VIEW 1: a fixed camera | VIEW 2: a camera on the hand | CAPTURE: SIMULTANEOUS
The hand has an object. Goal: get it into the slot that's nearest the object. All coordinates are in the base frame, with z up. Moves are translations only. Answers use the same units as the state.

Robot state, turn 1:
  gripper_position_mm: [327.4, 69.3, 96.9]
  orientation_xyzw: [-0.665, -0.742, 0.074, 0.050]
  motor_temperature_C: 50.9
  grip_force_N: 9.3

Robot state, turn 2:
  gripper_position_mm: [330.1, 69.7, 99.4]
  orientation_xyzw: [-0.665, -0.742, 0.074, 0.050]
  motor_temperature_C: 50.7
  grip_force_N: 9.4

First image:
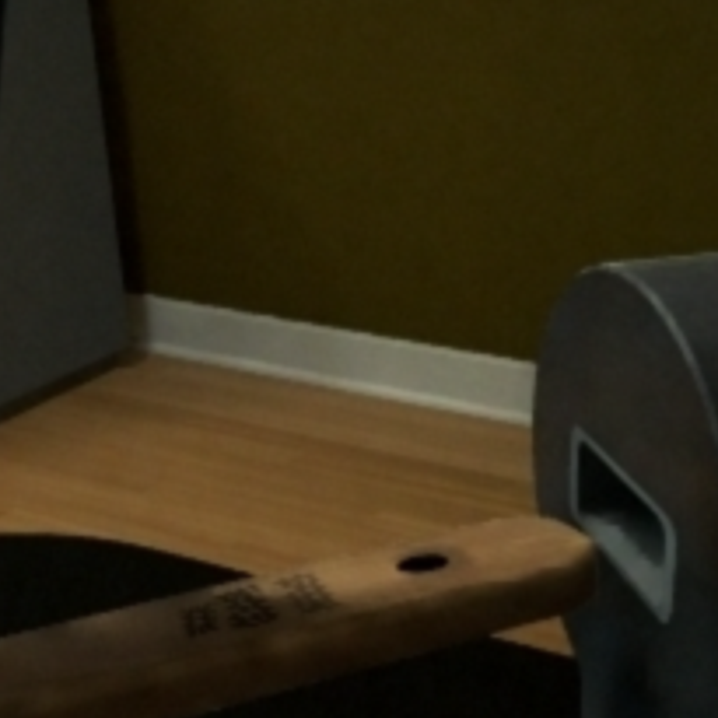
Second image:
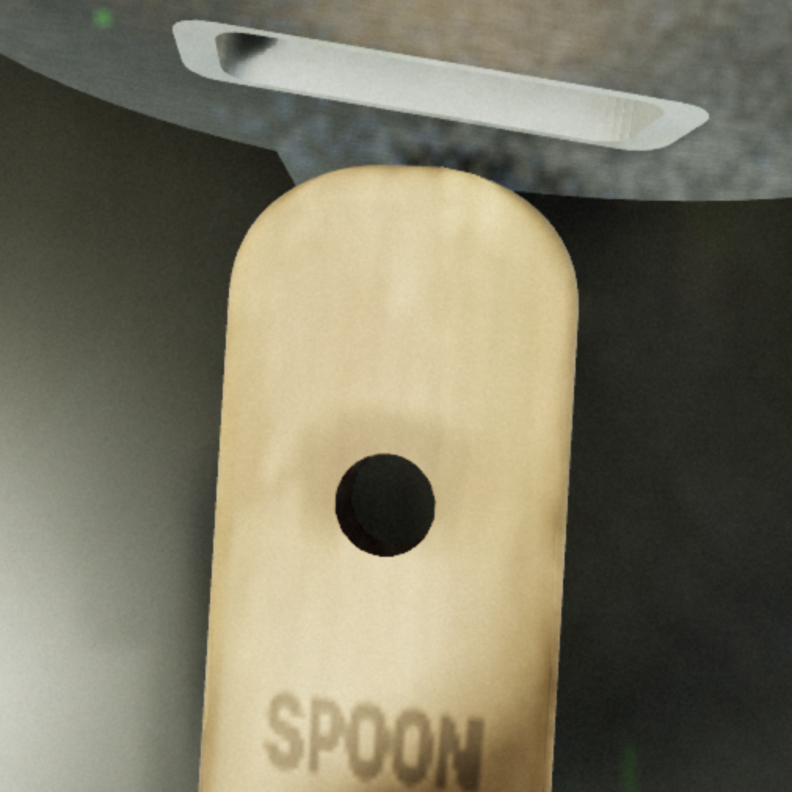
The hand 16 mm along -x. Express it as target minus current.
[-16.0, 0.0, 0.0]

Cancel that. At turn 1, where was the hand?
[327.4, 69.3, 96.9]
